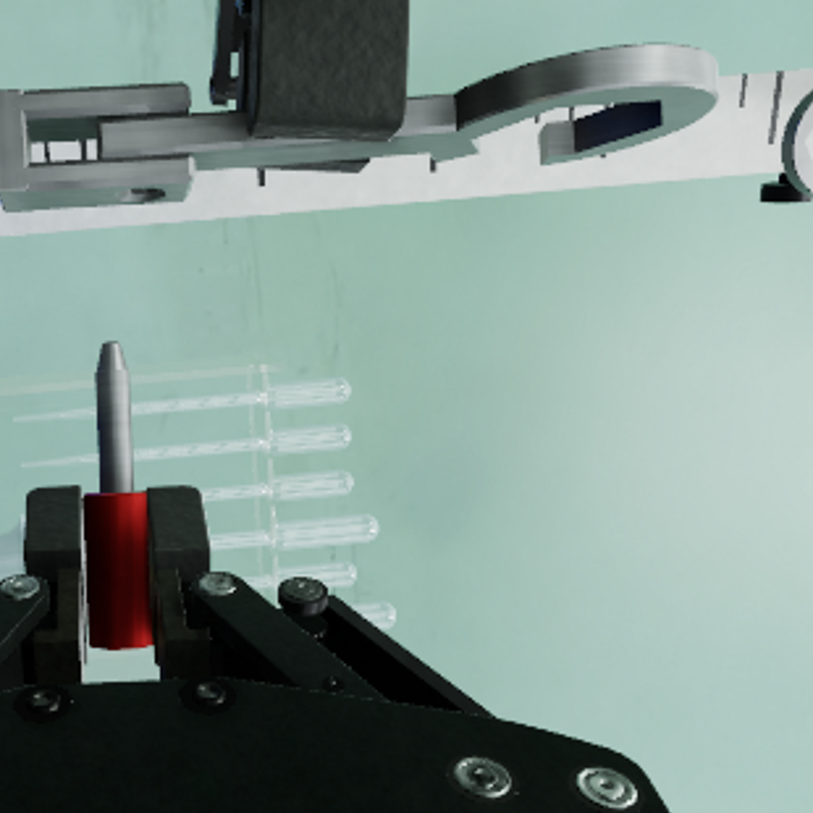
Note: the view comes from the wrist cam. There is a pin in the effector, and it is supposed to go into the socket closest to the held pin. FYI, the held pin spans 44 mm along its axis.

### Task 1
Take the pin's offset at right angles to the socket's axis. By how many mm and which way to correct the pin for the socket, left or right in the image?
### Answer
5.4 mm right
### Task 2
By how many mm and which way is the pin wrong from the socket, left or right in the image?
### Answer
5.4 mm left
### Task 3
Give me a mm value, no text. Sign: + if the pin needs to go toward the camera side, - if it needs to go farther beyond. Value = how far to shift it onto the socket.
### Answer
9.8
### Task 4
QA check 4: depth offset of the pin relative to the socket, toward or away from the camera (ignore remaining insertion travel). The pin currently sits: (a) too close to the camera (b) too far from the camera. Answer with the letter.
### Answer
b
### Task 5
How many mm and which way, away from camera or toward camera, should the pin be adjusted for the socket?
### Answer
9.8 mm toward the camera.
